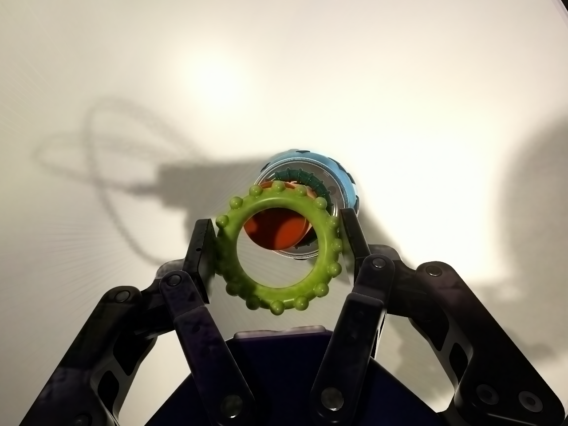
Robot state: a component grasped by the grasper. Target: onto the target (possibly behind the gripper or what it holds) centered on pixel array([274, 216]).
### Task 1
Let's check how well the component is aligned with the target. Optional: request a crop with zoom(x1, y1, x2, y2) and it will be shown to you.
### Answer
zoom(190, 120, 380, 310)
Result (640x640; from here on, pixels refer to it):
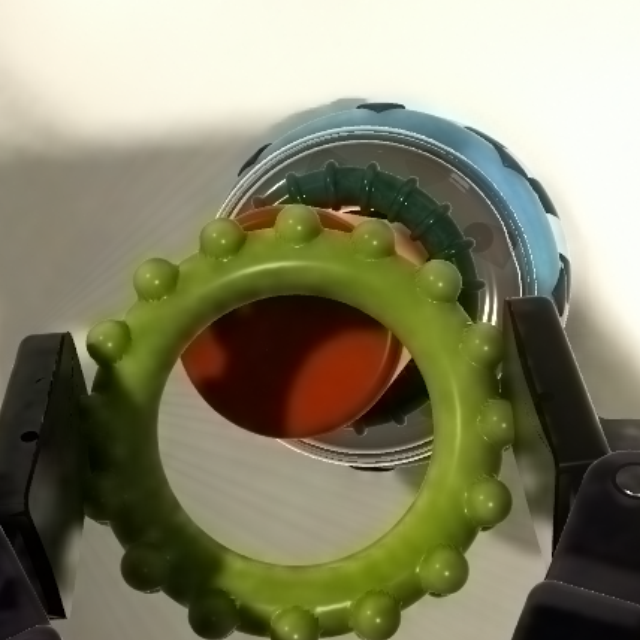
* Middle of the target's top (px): (283,324)
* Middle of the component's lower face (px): (297,433)
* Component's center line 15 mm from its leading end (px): (294,418)
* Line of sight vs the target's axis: 13°

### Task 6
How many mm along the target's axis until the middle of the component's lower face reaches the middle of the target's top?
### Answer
Can't tell exactly when looking along the axis: about 4 to 24 mm. A side view would help.
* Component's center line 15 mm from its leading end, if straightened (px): (276,450)
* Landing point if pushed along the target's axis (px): (312,419)

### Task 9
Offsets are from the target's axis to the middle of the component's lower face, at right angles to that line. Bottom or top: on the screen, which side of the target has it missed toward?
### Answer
bottom

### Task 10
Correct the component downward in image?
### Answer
No

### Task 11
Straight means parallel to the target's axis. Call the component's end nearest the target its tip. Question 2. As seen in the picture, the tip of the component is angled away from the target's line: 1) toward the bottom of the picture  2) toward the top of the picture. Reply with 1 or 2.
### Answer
1

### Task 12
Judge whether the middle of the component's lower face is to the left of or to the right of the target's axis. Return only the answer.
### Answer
Right

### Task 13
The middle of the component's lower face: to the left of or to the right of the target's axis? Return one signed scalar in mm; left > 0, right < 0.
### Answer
-5.0

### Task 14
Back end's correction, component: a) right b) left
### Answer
b
